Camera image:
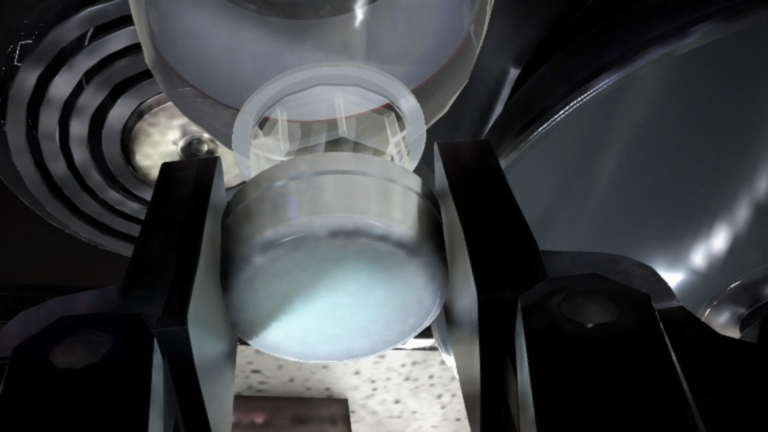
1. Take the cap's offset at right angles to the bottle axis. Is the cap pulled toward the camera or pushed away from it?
pulled

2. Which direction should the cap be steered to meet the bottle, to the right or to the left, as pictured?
It should be steered to the right.

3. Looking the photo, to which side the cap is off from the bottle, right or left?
Left
